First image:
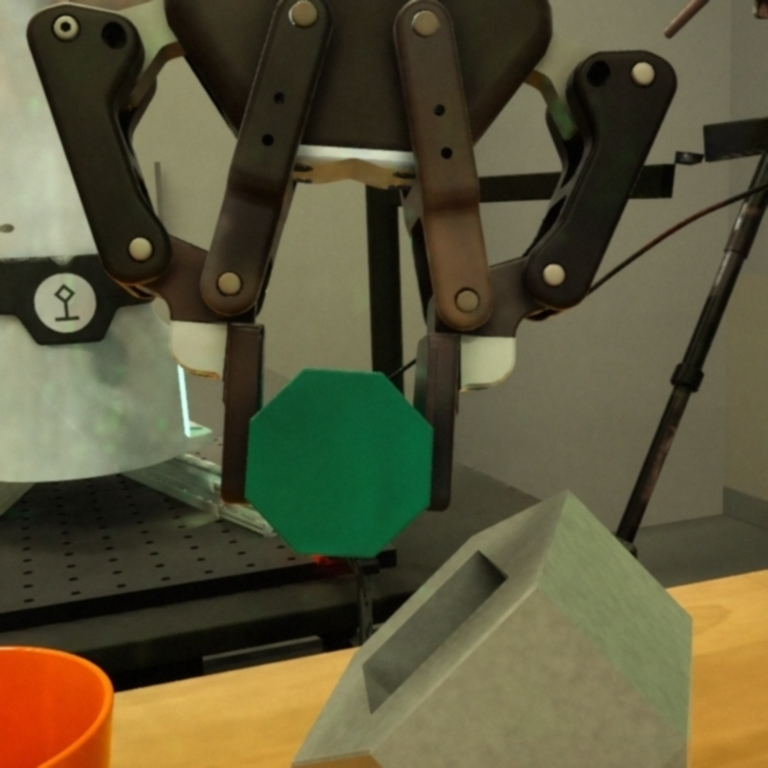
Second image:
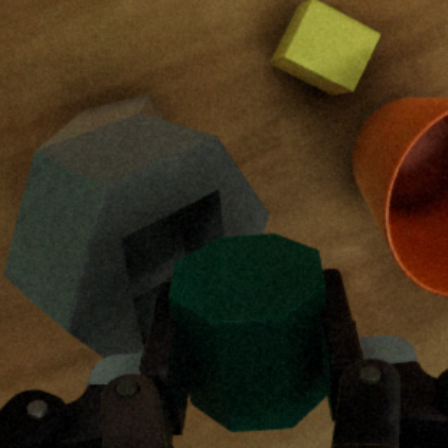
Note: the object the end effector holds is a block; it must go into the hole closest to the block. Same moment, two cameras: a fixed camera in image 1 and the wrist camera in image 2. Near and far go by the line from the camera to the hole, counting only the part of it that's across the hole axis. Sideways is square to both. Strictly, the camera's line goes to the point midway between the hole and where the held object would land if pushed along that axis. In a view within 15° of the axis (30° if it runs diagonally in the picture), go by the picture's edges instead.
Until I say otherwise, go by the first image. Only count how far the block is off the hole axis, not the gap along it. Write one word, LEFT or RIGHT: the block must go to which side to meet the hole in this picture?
LEFT
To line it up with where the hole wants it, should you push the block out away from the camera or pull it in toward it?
Push out
